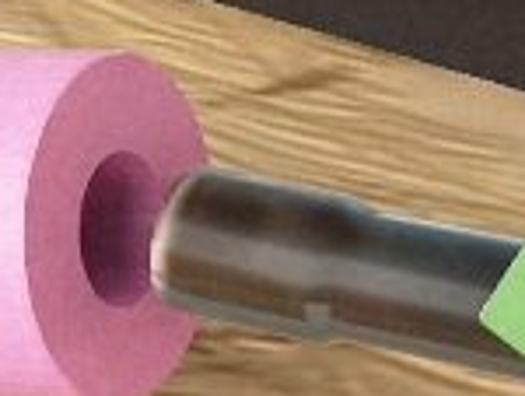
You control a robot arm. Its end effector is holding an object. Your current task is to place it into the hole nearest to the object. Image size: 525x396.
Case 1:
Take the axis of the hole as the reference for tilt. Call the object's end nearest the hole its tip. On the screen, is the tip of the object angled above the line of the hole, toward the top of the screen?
Yes
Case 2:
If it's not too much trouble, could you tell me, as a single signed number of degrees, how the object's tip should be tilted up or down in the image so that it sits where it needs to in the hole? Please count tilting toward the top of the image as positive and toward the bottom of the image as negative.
-9°
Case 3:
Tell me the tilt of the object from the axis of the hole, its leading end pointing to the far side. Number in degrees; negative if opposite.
-5
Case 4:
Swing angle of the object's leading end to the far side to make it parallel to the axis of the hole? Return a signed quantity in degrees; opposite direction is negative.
5
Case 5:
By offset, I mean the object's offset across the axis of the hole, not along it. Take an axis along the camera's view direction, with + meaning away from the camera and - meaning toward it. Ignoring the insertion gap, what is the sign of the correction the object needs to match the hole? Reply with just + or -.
+
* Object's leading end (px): (184, 237)
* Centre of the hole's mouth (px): (122, 229)
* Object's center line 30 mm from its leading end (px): (463, 297)
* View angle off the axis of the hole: 57°
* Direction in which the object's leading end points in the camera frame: [-0.88, -0.19, 0.43]
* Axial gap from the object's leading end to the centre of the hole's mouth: 0.0083 m
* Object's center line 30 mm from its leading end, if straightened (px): (456, 245)
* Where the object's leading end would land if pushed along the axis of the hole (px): (113, 234)
